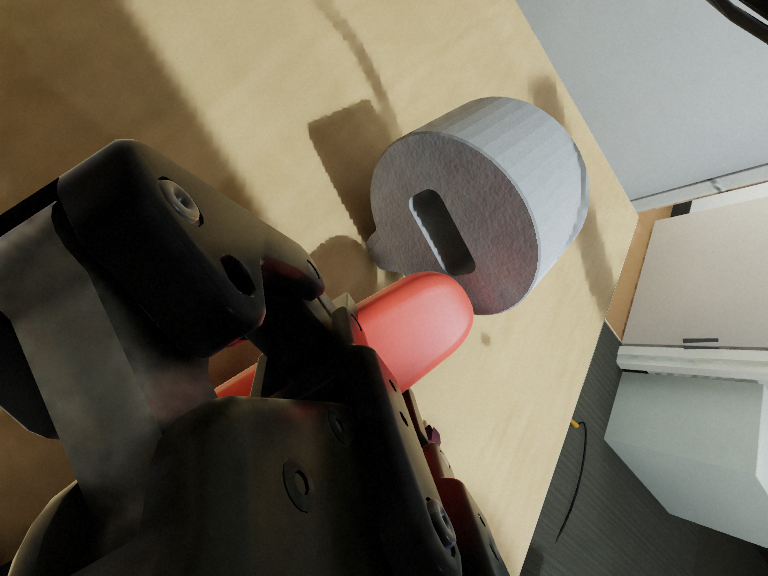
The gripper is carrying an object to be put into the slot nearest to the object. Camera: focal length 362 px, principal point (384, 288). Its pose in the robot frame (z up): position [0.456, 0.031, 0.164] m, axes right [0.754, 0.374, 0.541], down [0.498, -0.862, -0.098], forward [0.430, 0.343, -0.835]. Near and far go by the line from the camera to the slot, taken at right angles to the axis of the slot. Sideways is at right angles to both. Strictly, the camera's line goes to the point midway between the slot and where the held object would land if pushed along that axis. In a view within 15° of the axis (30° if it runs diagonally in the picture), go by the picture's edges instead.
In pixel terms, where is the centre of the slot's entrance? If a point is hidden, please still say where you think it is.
(441, 235)
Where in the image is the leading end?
(460, 292)
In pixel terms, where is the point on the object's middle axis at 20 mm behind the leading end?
(420, 320)
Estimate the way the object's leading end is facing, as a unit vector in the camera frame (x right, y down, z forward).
[0.83, -0.55, 0.11]
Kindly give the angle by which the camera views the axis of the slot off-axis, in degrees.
48
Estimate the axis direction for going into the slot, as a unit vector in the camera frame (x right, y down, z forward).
[0.67, -0.55, 0.50]
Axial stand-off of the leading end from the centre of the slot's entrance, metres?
0.0076 m
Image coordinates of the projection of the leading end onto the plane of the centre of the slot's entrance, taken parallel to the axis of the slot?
(470, 282)
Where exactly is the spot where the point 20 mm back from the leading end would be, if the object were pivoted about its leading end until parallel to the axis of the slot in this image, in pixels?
(430, 322)
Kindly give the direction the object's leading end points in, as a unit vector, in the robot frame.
[0.40, 0.82, 0.41]
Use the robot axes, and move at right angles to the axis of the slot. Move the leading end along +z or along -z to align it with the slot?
-z
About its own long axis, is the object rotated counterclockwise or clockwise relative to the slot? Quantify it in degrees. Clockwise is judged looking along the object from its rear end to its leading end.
1° counterclockwise
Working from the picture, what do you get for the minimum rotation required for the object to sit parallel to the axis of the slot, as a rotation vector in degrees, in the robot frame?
[-22, 11, 0]
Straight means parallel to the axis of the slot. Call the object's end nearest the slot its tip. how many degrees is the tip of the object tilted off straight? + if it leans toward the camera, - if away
+23°
